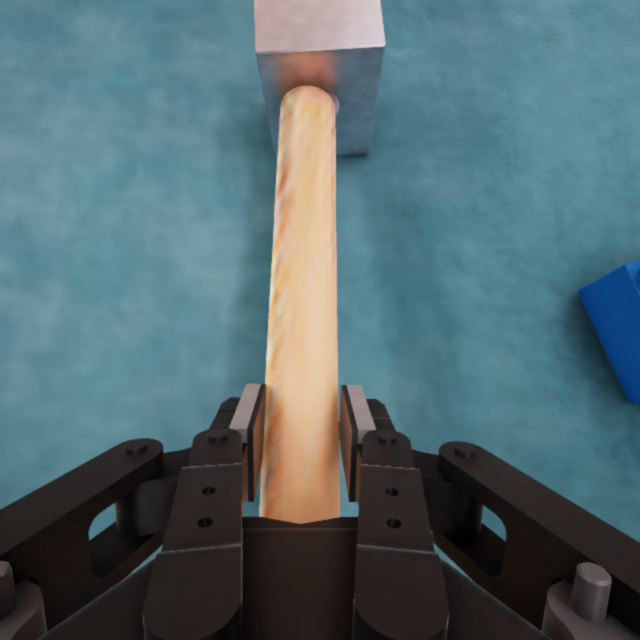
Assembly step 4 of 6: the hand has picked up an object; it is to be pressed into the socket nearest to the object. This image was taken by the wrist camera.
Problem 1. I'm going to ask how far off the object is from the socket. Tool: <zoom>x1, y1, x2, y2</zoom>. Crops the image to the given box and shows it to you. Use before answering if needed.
<zoom>120, 0, 440, 320</zoom>
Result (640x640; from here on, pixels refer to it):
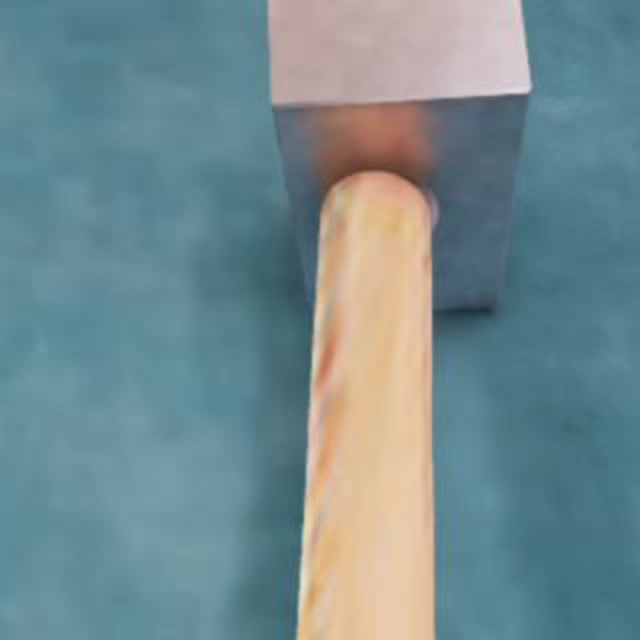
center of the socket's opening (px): [382, 216]
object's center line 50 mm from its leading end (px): [372, 382]
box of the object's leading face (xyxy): [321, 167, 429, 257]
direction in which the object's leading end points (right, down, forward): [0.00, -0.92, 0.40]
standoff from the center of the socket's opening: 4.3 mm
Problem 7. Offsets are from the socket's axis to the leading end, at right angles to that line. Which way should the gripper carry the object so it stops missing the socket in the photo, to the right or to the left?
It should carry it to the right.
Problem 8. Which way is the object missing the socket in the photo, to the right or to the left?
It's missing it to the left.
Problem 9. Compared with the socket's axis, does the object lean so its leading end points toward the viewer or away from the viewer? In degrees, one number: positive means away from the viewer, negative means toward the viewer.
+9
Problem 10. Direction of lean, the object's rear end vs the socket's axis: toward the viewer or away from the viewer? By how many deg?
toward, 9°
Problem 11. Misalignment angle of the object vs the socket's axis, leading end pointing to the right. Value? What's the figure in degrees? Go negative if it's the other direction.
+4
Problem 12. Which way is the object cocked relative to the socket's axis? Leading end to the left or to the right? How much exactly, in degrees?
right, 4°
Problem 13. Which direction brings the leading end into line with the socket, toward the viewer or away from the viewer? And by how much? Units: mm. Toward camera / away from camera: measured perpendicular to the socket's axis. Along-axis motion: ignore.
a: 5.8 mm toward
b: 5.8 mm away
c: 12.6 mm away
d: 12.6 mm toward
b
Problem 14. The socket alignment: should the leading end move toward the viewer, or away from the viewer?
away
